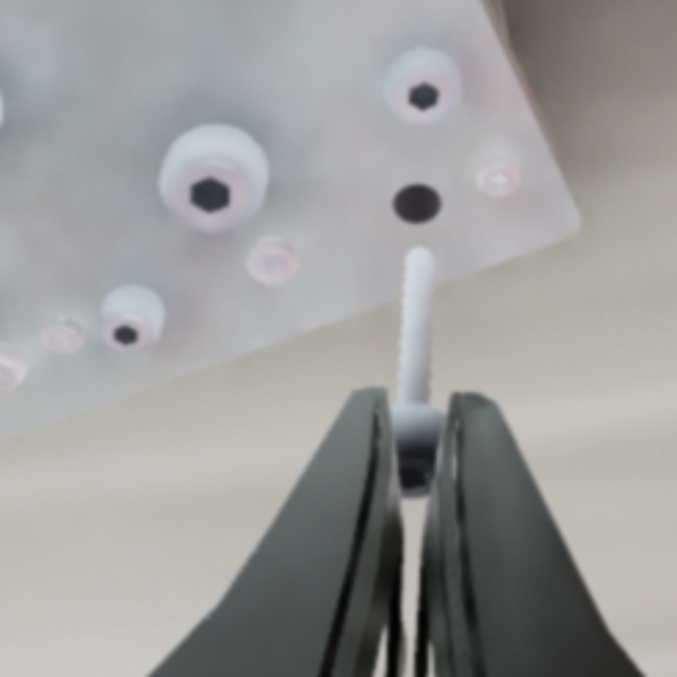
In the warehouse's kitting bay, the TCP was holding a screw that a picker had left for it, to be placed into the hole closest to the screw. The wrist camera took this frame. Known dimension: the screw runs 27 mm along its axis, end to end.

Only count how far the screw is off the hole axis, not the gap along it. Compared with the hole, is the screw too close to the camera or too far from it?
Too close

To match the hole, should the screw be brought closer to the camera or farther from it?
Farther

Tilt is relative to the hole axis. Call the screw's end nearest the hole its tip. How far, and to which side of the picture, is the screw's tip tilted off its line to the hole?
3.4° to the right

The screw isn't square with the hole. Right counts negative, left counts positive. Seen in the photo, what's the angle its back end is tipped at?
3.4°

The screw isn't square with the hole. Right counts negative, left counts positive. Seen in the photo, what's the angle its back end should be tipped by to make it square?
-3.4°

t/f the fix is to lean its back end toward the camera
true

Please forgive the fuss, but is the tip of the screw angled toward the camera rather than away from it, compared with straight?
Yes
